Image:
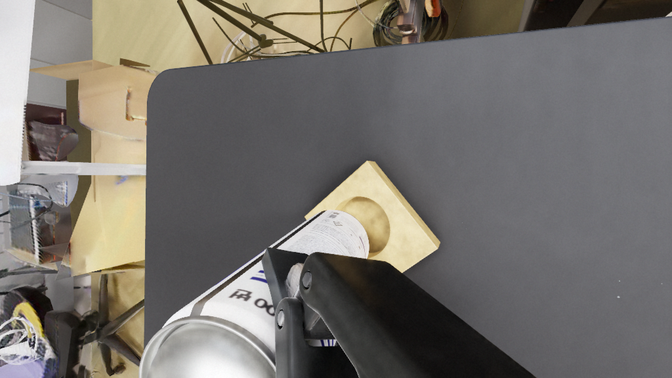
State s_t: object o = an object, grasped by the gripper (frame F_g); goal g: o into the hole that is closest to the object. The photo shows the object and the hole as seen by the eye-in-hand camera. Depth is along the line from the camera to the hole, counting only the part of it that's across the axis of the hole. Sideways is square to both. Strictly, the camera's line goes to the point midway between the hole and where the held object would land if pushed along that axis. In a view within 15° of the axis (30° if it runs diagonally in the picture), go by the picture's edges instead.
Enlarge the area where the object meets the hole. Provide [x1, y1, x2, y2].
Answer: [70, 8, 440, 378]
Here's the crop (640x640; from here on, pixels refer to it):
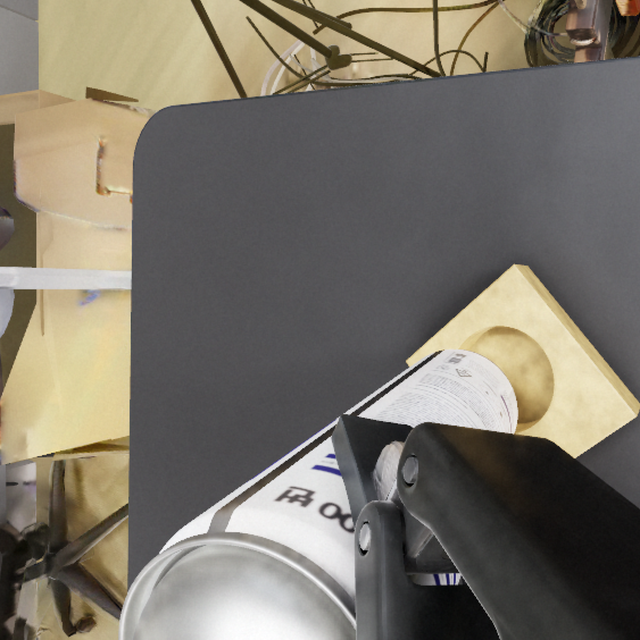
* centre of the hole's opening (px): [500, 380]
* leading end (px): [459, 405]
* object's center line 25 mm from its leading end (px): [446, 422]
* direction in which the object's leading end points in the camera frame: [0.24, -0.13, 0.96]
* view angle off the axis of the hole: 22°
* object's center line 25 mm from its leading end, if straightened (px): [436, 417]
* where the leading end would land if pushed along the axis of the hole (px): [487, 390]
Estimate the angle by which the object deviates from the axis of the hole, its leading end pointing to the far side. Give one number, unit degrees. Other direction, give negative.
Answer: 7
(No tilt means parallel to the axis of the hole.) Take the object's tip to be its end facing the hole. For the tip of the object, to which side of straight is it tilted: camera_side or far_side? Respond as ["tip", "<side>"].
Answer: ["tip", "far_side"]
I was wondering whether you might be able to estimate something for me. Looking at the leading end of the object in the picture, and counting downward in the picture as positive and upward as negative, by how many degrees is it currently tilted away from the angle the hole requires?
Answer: -9°
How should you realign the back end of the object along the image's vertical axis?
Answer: Tilt it up
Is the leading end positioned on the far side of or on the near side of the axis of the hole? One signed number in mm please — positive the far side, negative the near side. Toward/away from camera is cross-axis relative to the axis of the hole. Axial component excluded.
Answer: 9.9
